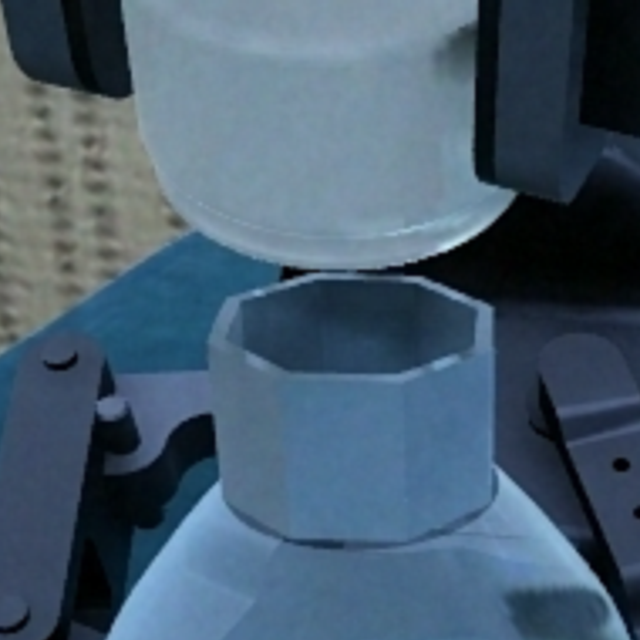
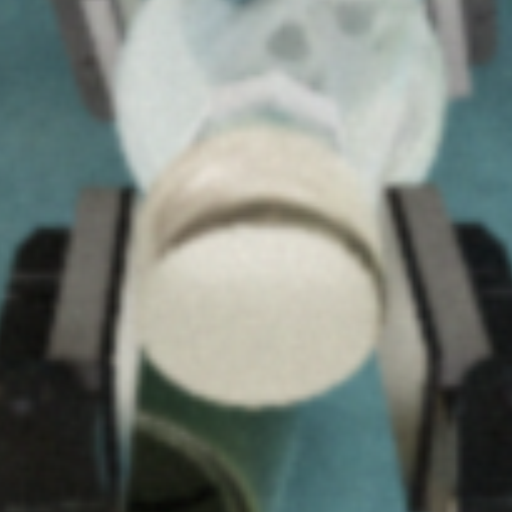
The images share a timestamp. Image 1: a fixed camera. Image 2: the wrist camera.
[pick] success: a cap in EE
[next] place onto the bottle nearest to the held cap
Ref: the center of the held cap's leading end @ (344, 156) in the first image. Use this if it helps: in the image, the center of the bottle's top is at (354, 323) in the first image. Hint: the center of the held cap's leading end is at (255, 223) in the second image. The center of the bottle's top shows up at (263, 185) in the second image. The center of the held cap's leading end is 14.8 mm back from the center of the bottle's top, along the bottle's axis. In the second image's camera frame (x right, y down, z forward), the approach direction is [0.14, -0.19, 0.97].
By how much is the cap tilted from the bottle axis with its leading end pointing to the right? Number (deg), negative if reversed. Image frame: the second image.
-9

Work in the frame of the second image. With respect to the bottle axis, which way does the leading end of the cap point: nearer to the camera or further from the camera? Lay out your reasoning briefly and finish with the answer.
Leading end at (255, 223)
10 mm back along its center line: (258, 273)
If it were straight, that would be at (250, 252)
The difference has a component of 21.0 px further from the camera
At about 7.58 px/mm, that's 21.0 / 7.58 = 2.8 mm
Its tail end leans asin(2.8 / 10) = 16° that way, so its leading end points nearer to the camera
Answer: nearer

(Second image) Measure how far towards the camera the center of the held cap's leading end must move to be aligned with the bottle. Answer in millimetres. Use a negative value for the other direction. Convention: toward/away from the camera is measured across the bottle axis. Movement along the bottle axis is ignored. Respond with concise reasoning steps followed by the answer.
The second image: leading end at (255, 223), bottle at (263, 185)
The first image: leading end at (344, 156), bottle at (354, 323)
Let g be the gap along the axis, d the offset away from the second image's camera, and s the offset to the right in the second image
s ≈ 0.0 mm
In the second image it looks 5.0 mm out along the axis: 0.32 g + 0.95 d = 5.0
In the first image it looks 13.6 mm out along the axis: 0.92 g - 0.32 d - 0.21 s = 13.6
Solving: g = 14.9 mm, d = 0.3 mm
Answer: 0.3
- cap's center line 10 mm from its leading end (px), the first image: (334, 47)
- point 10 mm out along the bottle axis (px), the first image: (348, 211)
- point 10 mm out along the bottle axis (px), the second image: (258, 209)
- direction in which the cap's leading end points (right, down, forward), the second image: [0.03, -0.48, 0.88]
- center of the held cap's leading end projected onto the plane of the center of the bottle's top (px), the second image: (262, 187)
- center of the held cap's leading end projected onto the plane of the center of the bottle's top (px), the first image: (353, 323)

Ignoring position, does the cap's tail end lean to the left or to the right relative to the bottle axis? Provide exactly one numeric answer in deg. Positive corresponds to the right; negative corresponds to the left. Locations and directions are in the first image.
-2

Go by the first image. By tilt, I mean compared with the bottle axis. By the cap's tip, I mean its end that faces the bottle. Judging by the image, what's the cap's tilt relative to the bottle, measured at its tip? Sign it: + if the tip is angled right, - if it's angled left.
2°

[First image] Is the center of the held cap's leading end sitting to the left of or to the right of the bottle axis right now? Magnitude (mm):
left, 0.1 mm
